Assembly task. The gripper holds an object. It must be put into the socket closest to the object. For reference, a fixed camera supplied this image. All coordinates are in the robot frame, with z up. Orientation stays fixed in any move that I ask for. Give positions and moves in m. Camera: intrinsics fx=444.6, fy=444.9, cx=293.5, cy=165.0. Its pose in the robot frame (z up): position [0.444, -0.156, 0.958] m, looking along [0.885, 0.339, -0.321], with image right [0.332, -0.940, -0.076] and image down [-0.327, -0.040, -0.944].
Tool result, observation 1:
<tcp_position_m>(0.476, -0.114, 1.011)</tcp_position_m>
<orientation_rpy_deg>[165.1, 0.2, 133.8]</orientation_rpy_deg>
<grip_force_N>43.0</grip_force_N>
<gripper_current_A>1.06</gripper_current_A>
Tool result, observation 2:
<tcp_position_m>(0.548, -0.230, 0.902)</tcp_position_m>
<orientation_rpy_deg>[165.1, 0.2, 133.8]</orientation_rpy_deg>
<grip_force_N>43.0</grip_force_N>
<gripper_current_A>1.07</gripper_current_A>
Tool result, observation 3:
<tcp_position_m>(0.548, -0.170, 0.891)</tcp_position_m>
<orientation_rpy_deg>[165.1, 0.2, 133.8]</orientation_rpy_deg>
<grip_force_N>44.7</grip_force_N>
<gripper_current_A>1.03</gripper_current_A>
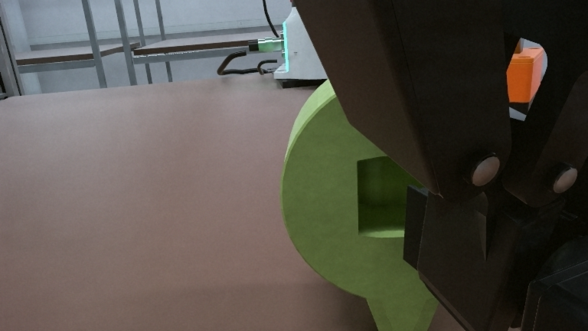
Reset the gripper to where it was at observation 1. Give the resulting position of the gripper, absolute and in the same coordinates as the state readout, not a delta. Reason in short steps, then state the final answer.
Now at (0.548, -0.170, 0.891)
Move by (-0.072, 0.056, 0.120)
x: 0.548 - 0.072 = 0.476
y: -0.170 + 0.056 = -0.114
z: 0.891 + 0.120 = 1.011
Answer: (0.476, -0.114, 1.011)
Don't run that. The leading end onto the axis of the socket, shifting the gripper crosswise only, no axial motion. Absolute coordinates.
(0.546, -0.162, 0.892)
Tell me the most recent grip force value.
44.7 N
